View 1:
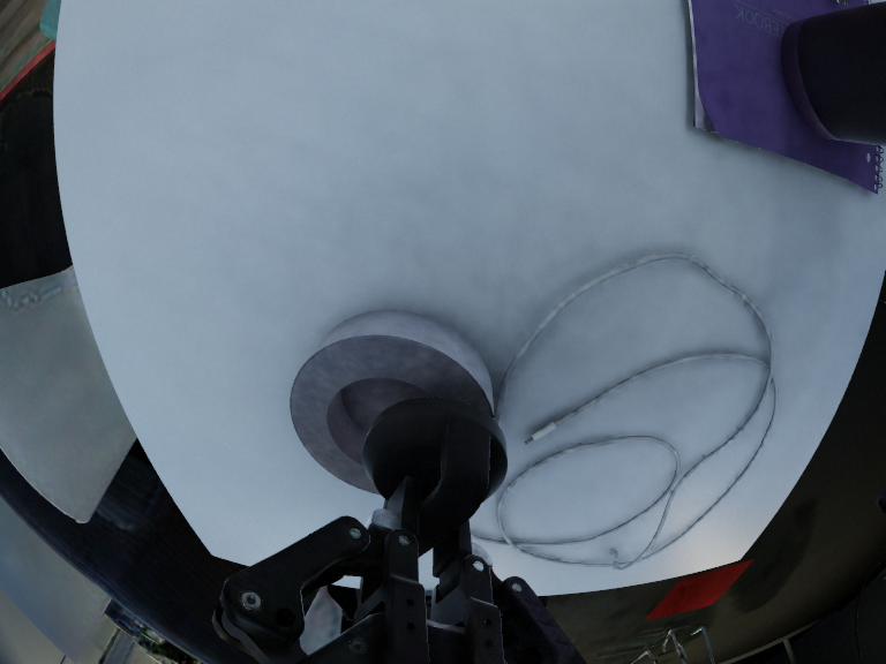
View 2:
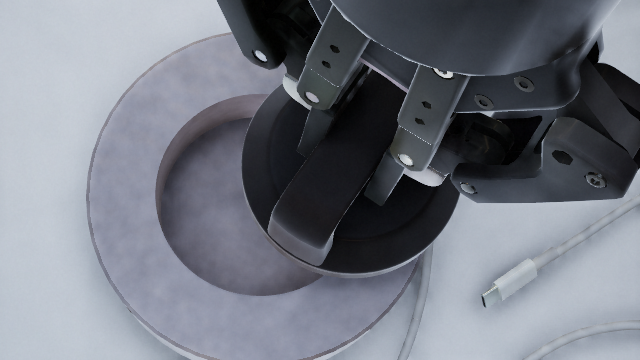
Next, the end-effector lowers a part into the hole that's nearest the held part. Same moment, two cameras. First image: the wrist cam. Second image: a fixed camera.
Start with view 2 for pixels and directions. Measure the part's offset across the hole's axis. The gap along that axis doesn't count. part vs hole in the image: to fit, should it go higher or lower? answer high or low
low

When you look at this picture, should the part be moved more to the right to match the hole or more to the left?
left

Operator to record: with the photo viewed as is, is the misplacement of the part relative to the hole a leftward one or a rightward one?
Rightward
